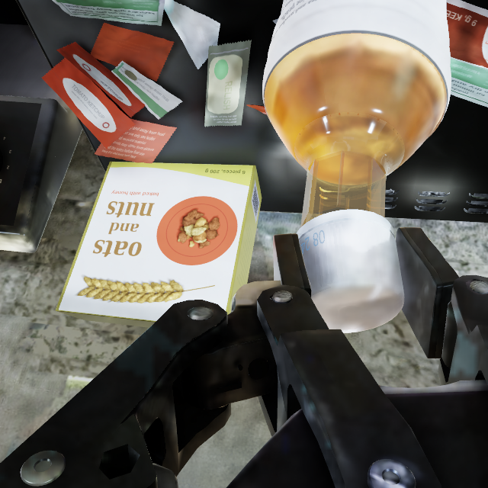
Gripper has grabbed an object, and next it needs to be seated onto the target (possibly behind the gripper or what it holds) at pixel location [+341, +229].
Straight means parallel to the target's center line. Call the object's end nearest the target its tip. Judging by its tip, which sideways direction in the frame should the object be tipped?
Right
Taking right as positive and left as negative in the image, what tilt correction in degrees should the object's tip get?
9°
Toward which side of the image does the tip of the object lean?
Left
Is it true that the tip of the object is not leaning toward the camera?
Yes
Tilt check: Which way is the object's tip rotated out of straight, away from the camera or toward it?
The tip is rotated 4° away from the camera.
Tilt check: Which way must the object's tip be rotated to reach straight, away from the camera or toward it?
The tip must be rotated 4° toward the camera.
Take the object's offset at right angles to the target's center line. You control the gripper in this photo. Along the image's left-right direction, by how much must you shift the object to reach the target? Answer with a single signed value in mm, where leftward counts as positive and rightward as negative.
+0.7 mm
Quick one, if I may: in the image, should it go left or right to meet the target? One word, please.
left
